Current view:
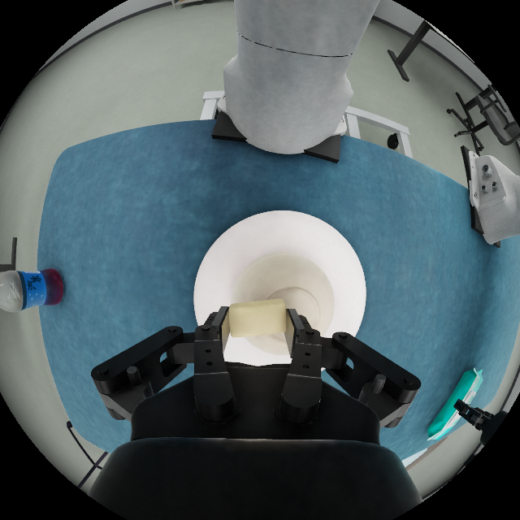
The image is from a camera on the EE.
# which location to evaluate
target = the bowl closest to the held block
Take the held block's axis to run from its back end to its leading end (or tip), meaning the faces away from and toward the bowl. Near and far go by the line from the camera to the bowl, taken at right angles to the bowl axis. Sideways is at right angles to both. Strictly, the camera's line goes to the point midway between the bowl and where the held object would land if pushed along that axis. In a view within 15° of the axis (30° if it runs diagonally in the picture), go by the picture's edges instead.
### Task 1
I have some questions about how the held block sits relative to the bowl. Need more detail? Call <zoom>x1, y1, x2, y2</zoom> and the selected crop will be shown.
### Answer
<zoom>120, 170, 360, 410</zoom>
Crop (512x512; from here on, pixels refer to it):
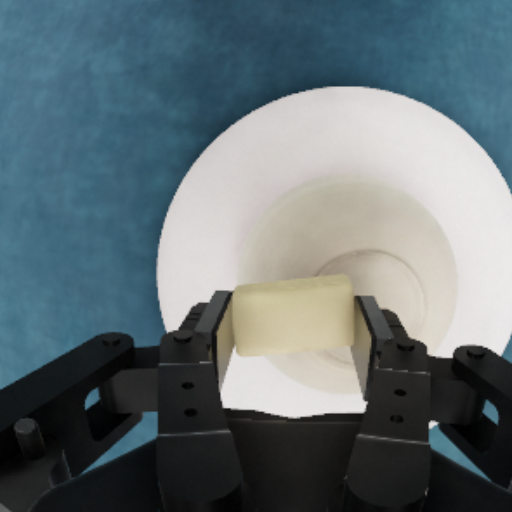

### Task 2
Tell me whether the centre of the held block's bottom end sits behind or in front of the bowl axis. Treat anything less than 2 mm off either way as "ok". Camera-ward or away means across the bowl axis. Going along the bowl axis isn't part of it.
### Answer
In front

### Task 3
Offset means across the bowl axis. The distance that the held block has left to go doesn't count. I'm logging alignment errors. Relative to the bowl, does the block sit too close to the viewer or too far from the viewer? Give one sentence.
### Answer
It sits too close to the viewer.

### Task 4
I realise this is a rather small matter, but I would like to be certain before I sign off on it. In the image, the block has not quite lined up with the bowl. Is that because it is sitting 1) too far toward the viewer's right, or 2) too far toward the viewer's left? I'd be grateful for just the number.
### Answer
2

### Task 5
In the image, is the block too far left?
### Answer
Yes

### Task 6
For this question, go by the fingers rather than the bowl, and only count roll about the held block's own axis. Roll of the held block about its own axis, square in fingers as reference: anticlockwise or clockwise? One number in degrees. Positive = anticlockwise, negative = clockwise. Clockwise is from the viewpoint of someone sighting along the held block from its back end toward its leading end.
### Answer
9

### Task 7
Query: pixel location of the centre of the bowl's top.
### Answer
(365, 311)

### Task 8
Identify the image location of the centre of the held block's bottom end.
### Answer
(293, 308)

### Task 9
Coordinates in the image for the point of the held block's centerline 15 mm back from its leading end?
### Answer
(293, 323)

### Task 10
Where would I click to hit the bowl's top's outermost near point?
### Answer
(344, 253)

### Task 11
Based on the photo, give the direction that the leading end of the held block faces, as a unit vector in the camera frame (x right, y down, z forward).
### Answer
[-0.01, -0.06, 1.00]

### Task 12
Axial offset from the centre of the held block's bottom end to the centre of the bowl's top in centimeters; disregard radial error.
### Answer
0.86 cm

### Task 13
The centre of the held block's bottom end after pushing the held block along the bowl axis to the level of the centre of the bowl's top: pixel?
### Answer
(292, 303)

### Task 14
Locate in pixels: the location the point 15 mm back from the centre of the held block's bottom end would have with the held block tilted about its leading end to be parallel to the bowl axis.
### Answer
(293, 320)

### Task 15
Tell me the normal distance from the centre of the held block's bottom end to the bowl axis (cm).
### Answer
2.92 cm
